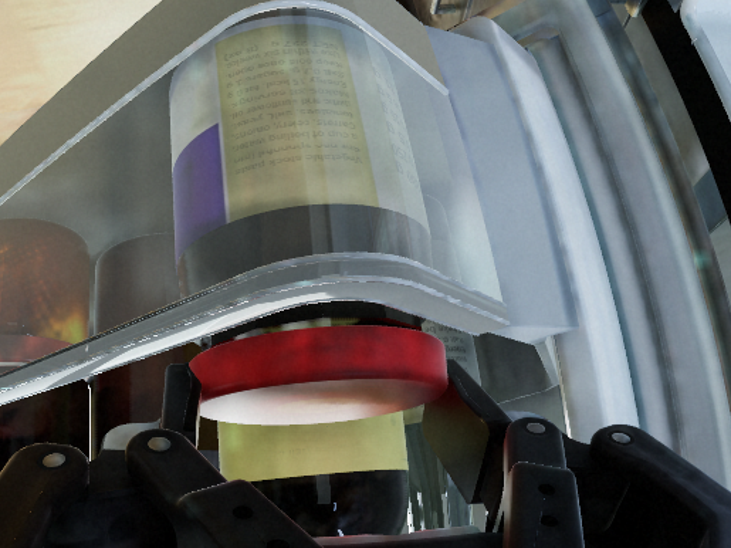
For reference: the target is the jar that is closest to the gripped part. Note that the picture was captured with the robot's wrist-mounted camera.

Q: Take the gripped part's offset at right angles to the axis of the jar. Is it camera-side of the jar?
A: Yes.
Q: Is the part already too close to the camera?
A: Yes
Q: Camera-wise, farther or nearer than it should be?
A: Nearer
